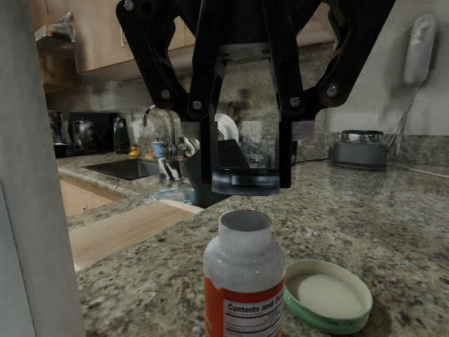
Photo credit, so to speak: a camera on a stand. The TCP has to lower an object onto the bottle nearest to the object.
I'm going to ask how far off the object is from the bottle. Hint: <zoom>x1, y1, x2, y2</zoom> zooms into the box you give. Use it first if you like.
<zoom>190, 130, 310, 250</zoom>
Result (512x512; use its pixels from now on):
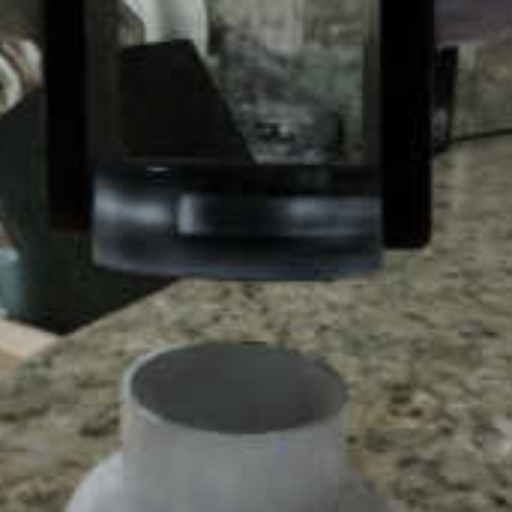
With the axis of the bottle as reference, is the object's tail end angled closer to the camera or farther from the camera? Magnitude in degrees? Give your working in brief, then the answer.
Bottom at (236, 263)
10 mm back along its center line: (238, 192)
If it were straight, that would be at (238, 194)
The difference has a component of 3.7 px farther from the camera
At about 1.76 px/mm, that's 3.7 / 1.76 = 2.1 mm
Its tail end leans asin(2.1 / 10) = 12° that way, so its bottom points closer to the camera
=> 12° farther
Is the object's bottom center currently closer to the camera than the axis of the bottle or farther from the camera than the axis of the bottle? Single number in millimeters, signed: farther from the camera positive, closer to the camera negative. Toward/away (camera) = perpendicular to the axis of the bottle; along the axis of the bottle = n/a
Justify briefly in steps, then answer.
Bottom at (236, 263), bottle at (233, 383)
Gap along the axis ≈ 16.4 mm
Pushed straight on, it lands at (234, 372)
Its miss has a component of 11.0 px farther from the camera
Scale that way ≈ 3.02 px/mm
Offset = 11.0 / 3.02 = 3.6 mm
=> 3.6
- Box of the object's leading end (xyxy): [92, 249, 384, 282]
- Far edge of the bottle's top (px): (234, 339)
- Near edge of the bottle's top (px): (232, 439)
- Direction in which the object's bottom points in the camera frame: [-0.02, 1.00, 0.01]
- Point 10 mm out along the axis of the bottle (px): (235, 316)
